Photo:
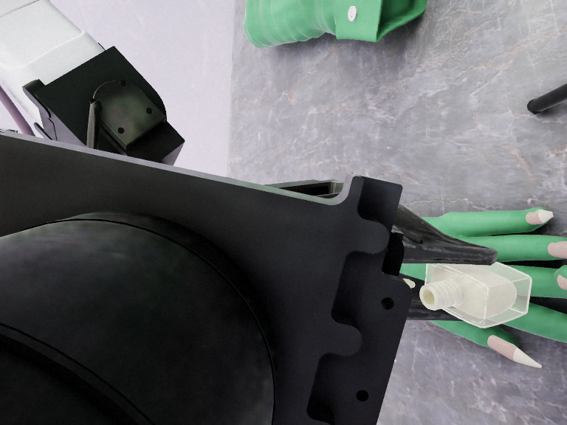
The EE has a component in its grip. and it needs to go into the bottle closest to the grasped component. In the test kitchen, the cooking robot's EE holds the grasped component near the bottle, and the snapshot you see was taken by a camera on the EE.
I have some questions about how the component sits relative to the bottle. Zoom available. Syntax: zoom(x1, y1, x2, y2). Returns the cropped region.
zoom(370, 230, 470, 330)
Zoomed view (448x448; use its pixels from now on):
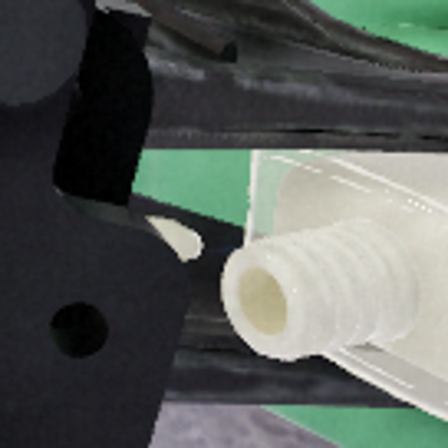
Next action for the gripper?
Swing the component's back end 13 degrees toward the bottom of the picture and 2 degrees toward the viewer, pivoting on its leading end. Move the component 6.3 mm toward the bottom of the picture and 3.3 mm toward the viewer. Then push it straight in.
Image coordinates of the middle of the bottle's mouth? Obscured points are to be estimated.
(259, 301)
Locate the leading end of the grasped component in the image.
(195, 244)
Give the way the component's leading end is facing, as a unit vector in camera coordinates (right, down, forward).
[0.93, 0.17, 0.32]
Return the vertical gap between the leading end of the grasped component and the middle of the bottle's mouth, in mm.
3.4
